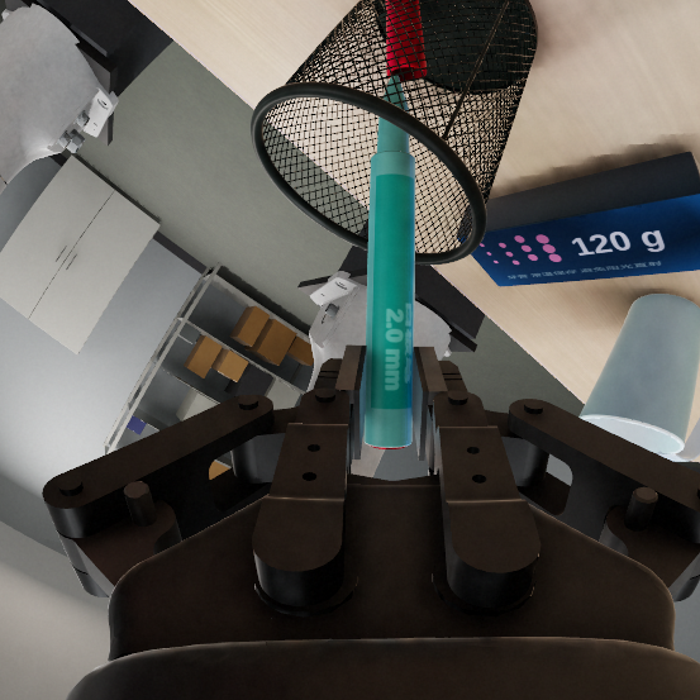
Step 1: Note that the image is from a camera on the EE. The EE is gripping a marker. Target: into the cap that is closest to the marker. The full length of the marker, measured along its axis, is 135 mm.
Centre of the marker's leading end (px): x=394, y=76
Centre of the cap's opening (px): x=406, y=74
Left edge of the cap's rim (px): x=389, y=75
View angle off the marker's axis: 58°
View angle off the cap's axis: 66°
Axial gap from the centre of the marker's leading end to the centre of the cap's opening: 4.8 mm
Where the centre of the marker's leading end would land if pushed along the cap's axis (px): x=394, y=65
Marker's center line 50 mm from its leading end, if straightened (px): x=400, y=202
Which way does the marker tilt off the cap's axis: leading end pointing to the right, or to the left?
Right
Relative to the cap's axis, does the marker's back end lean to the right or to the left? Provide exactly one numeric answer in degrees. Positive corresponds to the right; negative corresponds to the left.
-3
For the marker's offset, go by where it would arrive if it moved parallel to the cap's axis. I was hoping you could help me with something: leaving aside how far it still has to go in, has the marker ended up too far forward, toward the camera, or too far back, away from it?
forward
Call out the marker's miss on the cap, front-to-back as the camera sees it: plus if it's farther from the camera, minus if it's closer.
-9.8 mm
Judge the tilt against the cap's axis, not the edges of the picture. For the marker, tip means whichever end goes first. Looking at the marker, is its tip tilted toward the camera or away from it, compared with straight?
away
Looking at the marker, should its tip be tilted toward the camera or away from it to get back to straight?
toward
